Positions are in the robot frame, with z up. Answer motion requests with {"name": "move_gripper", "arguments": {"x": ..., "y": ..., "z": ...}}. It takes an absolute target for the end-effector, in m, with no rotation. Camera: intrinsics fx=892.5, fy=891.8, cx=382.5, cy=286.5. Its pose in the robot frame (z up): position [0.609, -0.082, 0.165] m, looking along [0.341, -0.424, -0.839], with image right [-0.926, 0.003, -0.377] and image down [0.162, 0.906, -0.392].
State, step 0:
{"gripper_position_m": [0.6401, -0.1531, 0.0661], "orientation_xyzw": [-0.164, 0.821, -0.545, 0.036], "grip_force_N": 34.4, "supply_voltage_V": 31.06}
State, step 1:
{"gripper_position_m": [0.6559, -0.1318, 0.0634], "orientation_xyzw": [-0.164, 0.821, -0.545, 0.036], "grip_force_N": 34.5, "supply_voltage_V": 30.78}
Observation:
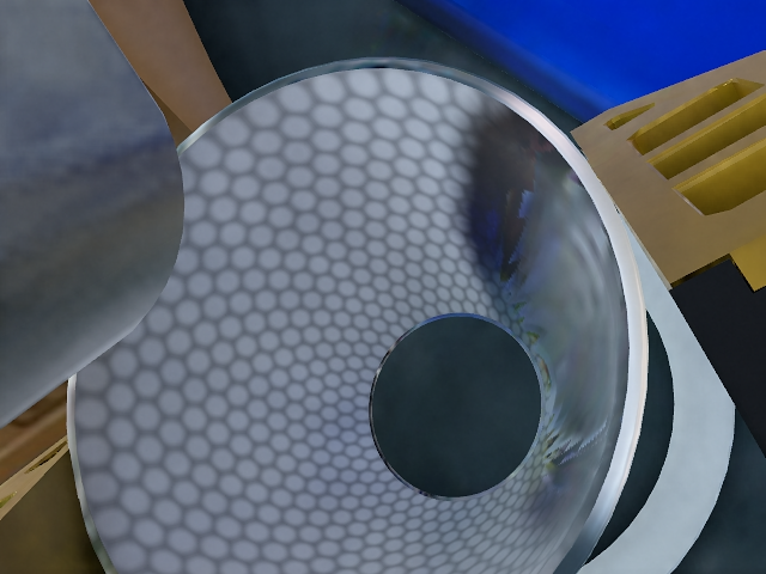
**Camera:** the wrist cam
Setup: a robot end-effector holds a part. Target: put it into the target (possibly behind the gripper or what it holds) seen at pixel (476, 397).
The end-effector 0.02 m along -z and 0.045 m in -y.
{"name": "move_gripper", "arguments": {"x": 0.6559, "y": -0.1768, "z": 0.0434}}

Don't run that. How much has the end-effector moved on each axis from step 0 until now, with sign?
[0.0158, 0.0213, -0.0027]

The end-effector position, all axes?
[0.6559, -0.1318, 0.0634]
